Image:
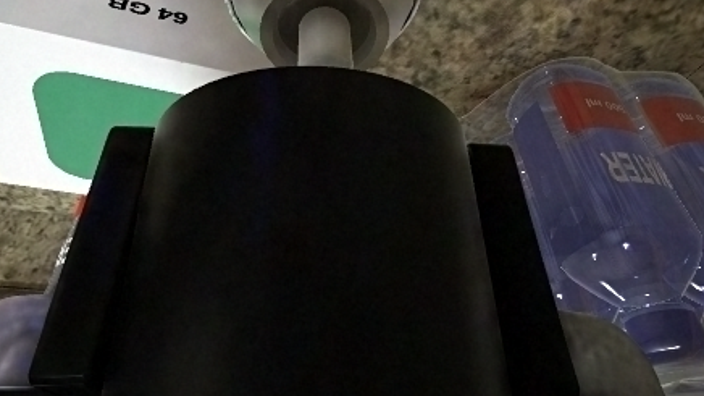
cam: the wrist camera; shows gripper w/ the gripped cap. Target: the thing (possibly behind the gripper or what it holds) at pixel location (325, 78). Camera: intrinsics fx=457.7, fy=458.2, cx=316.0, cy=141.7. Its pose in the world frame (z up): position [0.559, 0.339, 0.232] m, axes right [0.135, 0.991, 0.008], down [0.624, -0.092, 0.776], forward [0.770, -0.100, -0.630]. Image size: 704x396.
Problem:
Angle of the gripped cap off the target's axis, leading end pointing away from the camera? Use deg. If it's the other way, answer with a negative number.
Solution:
-10
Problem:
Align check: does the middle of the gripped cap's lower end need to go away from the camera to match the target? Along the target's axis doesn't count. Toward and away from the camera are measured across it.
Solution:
Yes
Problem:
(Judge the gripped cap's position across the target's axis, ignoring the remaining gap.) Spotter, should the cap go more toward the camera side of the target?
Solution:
No
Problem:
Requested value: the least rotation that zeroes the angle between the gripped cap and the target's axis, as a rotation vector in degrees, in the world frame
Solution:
[-2, -10, 0]
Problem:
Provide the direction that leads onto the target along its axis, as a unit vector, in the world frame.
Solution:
[0.00, 0.00, -1.00]
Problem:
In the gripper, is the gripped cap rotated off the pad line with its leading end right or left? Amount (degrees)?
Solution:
Left, 1 degree
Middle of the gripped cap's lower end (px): (310, 159)
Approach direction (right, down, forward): [-0.01, -0.78, 0.63]
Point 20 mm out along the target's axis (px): (328, 153)
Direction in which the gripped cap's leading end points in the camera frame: [0.00, -0.87, 0.49]
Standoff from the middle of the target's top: 24.4 mm
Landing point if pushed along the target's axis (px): (310, 64)
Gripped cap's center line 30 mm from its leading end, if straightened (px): (309, 343)
